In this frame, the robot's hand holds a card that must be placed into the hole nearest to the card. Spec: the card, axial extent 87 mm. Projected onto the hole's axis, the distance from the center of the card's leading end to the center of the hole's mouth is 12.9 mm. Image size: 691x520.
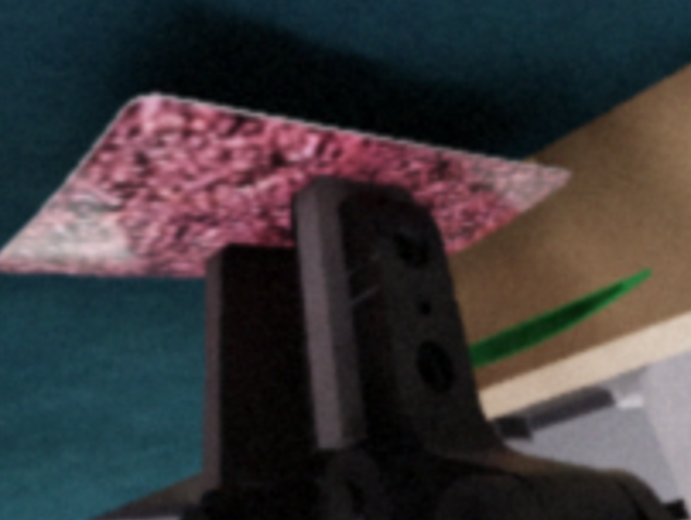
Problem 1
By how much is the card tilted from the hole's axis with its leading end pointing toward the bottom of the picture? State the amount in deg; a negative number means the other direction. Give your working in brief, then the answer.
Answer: Leading end at x=472, y=237
50 mm back along its center line: x=272, y=220
If it were straight, that would be at x=278, y=191
The difference has a component of 29.6 px toward the bottom of the picture
At about 6.12 px/mm, that's 29.6 / 6.12 = 4.8 mm
Its back end leans asin(4.8 / 50) = 6° that way, so its leading end points toward the top of the picture
Final answer: -6

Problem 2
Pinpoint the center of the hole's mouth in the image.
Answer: x=507, y=342

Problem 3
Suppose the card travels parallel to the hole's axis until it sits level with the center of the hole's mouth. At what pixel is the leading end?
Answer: x=511, y=246
